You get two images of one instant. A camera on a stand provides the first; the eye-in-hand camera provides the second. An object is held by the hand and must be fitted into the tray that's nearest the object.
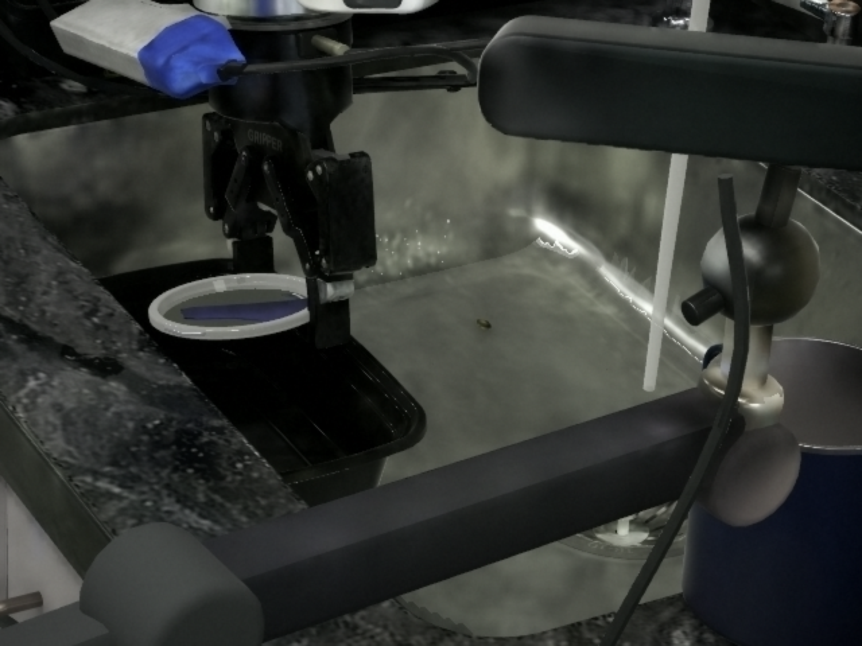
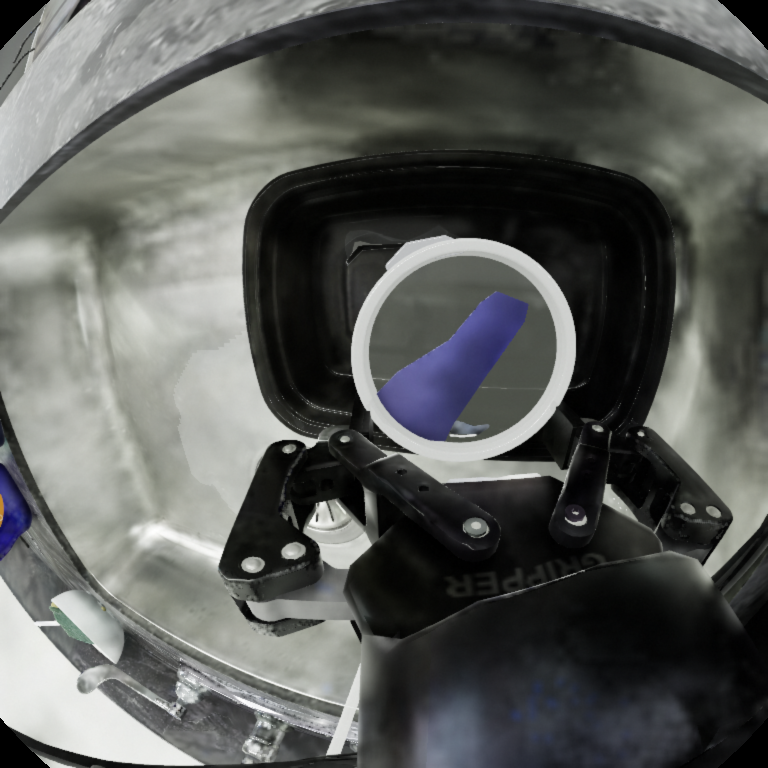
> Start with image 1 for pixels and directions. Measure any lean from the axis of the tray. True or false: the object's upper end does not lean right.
true

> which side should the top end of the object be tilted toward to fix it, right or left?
right

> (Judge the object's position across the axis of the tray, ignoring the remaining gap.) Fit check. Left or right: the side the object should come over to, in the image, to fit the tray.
Left

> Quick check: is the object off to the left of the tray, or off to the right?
It's off to the right.

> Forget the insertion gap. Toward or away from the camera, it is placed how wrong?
Too far away from the camera

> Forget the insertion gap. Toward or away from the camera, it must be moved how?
Toward the camera

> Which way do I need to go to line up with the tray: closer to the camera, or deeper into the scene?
Closer to the camera.

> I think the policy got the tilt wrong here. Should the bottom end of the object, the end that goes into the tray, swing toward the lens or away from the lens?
away
